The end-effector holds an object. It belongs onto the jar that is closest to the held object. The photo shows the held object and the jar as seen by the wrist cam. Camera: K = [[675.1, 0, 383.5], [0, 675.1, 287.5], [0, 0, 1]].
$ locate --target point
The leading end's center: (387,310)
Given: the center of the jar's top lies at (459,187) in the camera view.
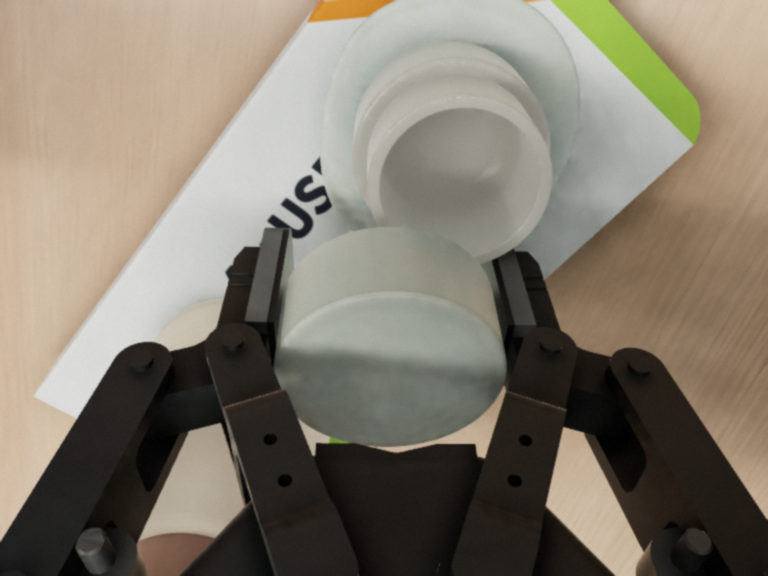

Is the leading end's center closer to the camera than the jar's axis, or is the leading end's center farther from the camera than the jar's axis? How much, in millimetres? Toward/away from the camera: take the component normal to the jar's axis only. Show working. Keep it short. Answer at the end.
Leading end at (387,310), jar at (459,187)
Gap along the axis ≈ 5.5 mm
Pushed straight on, it lands at (387,298)
Its miss has a component of 99.7 px farther from the camera
Scale that way ≈ 3.54 px/mm
Offset = 99.7 / 3.54 = 28.2 mm
=> 28.2 mm farther

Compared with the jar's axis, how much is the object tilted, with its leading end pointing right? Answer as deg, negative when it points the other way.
1

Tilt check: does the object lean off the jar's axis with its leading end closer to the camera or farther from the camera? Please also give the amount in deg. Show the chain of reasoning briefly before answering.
If it were straight, the object would be seen about 34° from end-on
It's seen about 44° from end-on
Its rear end leans 44 - 34 = 10° farther from the camera, so its leading end points closer to the camera
=> 10° closer

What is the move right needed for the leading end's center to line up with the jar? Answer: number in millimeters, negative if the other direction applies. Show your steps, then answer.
Leading end at (387,310), jar at (459,187)
Gap along the axis ≈ 5.5 mm
Pushed straight on, it lands at (387,298)
Its miss has a component of 86.6 px left
Scale that way ≈ 4.02 px/mm
Offset = 86.6 / 4.02 = 21.5 mm
=> 21.5

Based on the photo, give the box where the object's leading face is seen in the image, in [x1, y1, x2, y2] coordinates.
[282, 226, 492, 379]

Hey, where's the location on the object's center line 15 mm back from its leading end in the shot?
(389,354)

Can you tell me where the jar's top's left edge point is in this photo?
(367,201)

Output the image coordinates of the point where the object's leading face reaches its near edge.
(371,227)

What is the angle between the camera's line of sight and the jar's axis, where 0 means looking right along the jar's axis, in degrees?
24

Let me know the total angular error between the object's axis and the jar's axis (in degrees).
10
